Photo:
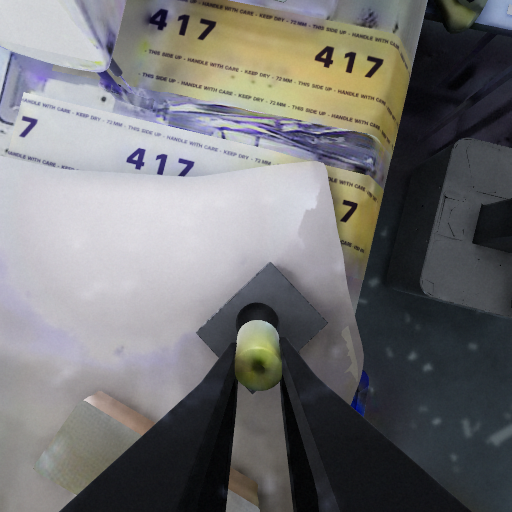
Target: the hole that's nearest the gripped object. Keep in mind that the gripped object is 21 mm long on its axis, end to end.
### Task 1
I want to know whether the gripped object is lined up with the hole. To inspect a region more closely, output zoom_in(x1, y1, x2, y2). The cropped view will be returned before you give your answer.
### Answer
zoom_in(210, 270, 320, 380)
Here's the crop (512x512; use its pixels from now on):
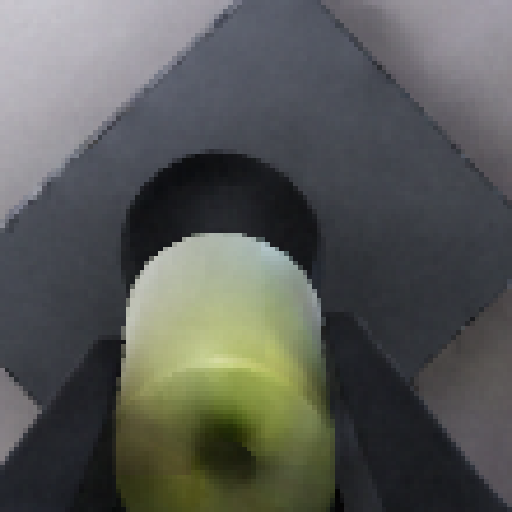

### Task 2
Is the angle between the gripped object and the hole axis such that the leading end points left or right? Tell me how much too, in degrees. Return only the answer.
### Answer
0 degrees

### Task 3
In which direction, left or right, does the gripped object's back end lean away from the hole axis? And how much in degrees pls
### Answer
0 degrees

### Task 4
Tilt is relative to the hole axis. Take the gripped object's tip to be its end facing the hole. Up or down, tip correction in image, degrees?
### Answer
Down 14°

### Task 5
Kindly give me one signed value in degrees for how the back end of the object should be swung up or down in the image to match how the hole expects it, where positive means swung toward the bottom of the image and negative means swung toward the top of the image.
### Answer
-14°

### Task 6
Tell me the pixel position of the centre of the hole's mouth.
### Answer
(222, 256)

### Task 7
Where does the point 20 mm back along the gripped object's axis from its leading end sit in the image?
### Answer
(224, 456)

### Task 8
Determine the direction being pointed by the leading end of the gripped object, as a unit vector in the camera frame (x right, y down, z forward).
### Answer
[0.01, -0.23, 0.97]

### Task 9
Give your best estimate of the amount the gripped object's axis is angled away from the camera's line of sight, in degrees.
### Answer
32 degrees

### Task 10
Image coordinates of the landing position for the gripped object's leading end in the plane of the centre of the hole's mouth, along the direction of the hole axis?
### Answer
(225, 254)

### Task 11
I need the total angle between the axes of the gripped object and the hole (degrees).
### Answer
14 degrees
